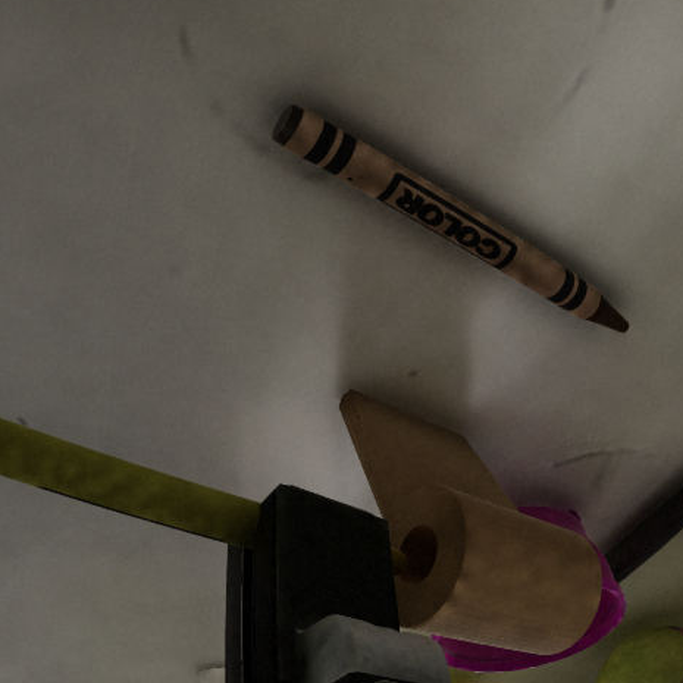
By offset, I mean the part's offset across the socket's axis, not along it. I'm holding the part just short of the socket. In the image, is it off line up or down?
down

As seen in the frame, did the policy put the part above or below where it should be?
Below

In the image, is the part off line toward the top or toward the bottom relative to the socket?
Toward the bottom

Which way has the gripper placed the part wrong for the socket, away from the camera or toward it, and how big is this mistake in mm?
Away from the camera, 3 mm.
